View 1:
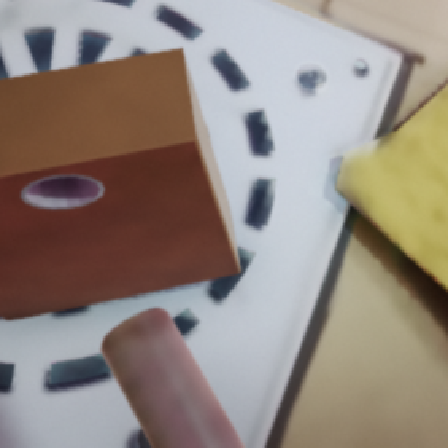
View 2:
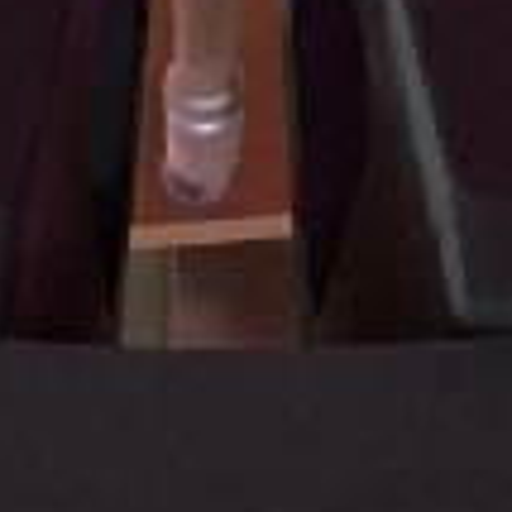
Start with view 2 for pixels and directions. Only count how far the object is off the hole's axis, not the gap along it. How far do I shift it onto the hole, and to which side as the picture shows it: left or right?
8.9 mm to the right
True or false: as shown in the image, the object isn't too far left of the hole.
False
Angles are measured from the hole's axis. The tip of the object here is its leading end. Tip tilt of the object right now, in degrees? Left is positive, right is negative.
-21°
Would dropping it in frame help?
No
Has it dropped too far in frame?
Yes
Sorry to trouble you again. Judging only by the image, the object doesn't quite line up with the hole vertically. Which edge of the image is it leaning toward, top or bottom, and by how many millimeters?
Bottom, 6.1 mm
